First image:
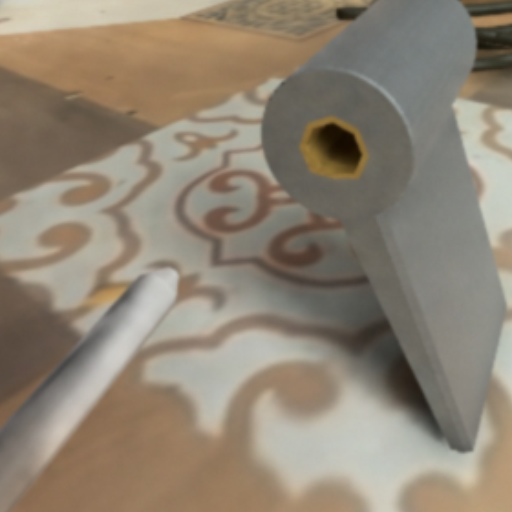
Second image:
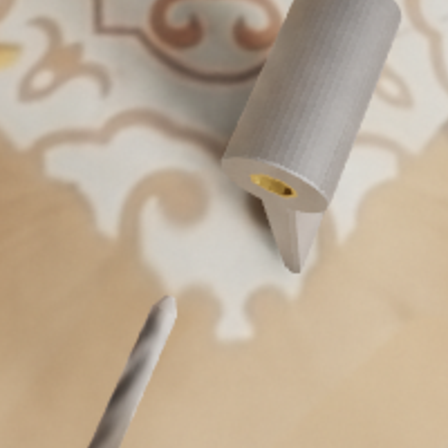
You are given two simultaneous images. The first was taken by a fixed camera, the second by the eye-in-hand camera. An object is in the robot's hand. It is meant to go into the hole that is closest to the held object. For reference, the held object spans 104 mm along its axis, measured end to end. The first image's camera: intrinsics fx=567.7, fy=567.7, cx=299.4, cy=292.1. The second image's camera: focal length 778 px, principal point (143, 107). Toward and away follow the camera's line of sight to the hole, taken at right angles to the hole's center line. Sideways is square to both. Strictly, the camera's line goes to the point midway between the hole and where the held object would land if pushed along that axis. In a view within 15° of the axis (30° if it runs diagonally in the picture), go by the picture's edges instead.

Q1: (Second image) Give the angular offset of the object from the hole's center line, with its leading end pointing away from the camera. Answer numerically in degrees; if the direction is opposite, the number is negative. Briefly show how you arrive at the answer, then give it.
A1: If it were straight, the object would be seen about 82° from end-on
It's seen about 85° from end-on
Its back end leans 85 - 82 = 3° further from the camera, so its leading end points nearer to the camera
Answer: -3
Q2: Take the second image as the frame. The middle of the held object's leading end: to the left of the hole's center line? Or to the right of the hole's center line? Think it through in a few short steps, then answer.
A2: Leading end at (170, 296), hole at (273, 186)
Gap along the axis ≈ 28.8 mm
Pushed straight in, it lands at (227, 168)
Its miss has a component of 48.9 px to the left
Scale that way ≈ 4.92 px/mm
Offset = 48.9 / 4.92 = 9.9 mm
Answer: left
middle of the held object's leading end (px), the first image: (171, 273)
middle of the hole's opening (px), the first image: (333, 151)
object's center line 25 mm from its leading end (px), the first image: (22, 449)
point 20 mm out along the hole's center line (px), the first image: (273, 225)
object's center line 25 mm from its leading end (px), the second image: (115, 421)
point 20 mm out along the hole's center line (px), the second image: (235, 275)
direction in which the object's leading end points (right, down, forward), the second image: [0.42, -0.86, 0.28]
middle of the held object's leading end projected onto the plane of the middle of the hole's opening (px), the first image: (275, 162)
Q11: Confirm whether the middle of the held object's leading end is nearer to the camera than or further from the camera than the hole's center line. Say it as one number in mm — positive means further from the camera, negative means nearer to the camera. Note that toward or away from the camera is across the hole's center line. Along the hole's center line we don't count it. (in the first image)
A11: 8.5
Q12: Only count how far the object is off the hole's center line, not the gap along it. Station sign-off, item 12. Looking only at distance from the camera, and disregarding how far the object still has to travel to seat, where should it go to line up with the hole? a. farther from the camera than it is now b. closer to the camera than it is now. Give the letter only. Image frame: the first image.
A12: b
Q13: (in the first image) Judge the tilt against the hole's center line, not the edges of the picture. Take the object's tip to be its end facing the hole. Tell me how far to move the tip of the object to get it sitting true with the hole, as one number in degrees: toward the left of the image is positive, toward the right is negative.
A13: -2°
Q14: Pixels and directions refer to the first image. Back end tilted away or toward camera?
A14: away
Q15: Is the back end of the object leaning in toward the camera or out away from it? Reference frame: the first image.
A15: away
